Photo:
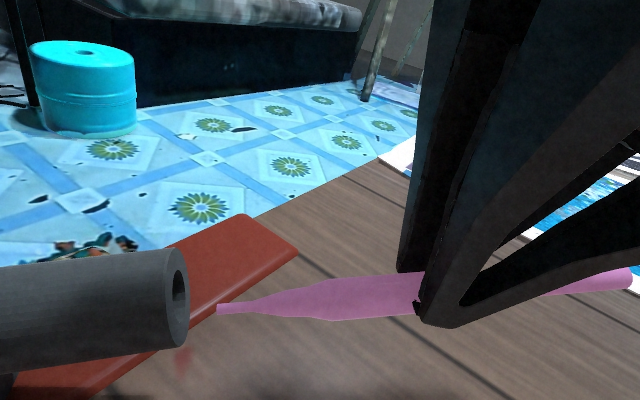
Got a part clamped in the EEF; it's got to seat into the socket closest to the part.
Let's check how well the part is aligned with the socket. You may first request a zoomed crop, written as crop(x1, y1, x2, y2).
crop(140, 180, 350, 390)
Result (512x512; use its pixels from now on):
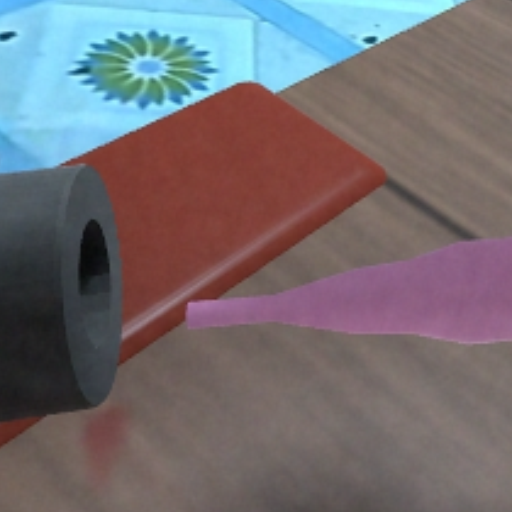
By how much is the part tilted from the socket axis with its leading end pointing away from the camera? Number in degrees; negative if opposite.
1.5
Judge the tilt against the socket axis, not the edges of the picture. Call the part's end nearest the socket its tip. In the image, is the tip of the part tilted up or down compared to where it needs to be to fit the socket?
up
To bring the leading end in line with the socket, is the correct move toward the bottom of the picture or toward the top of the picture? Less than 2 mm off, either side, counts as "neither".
Up
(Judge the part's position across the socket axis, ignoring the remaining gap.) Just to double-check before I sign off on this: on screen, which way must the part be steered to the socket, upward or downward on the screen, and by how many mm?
Upward, 5 mm
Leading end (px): [188, 315]
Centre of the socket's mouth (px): [95, 281]
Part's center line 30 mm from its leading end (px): [463, 291]
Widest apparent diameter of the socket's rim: 127 px
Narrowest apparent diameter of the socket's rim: 32 px
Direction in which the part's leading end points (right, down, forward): [-0.99, 0.05, -0.11]
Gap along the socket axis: 9 mm
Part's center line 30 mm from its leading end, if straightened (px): [461, 277]
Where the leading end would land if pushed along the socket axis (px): [102, 327]
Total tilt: 3.3°
